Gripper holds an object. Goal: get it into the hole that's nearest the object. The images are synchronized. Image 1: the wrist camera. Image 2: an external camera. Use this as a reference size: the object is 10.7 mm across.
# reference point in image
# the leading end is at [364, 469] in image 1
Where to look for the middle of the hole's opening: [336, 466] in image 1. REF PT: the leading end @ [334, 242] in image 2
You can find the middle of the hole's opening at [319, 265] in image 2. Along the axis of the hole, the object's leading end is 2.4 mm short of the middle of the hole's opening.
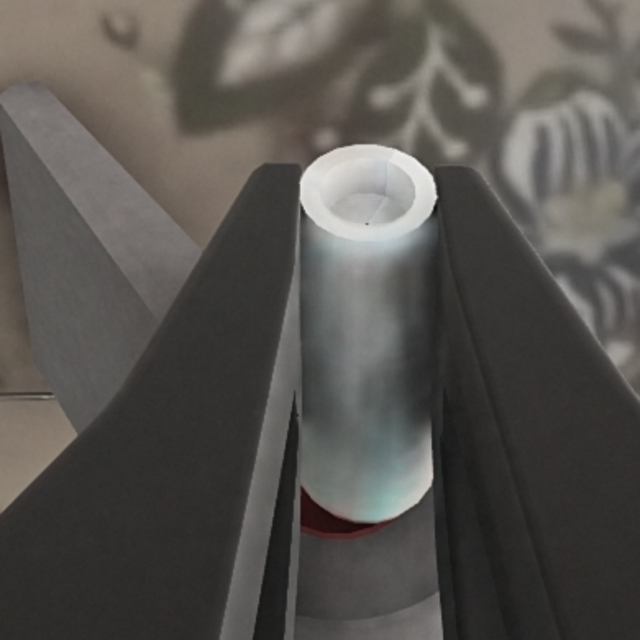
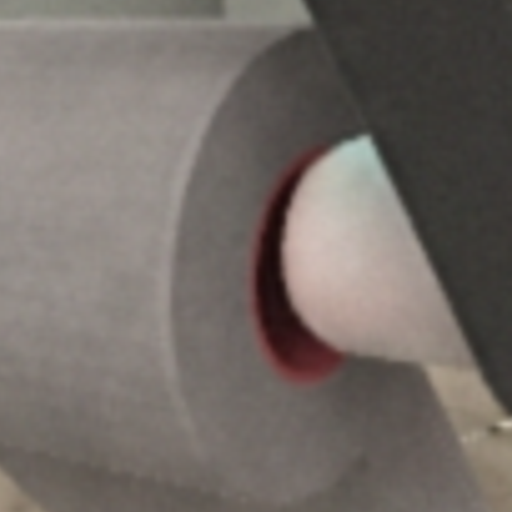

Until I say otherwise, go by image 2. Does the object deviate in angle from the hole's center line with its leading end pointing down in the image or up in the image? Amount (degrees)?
0 degrees

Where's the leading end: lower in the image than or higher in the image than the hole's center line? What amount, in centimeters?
higher, 0.13 cm

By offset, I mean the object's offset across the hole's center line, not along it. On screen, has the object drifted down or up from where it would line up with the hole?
Up

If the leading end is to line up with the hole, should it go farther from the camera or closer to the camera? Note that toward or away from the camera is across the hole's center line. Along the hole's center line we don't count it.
farther

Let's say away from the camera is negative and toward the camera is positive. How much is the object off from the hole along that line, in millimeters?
+2.7 mm
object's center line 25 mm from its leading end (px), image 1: [367, 226]
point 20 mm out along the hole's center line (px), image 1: [335, 280]
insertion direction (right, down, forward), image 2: [-0.82, -0.18, 0.55]
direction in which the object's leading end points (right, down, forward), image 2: [-0.81, -0.18, 0.55]
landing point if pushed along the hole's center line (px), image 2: [294, 237]
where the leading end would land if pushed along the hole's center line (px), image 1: [364, 490]

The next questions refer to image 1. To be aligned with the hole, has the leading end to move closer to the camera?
no

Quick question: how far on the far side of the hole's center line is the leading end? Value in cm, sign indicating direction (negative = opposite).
-0.20
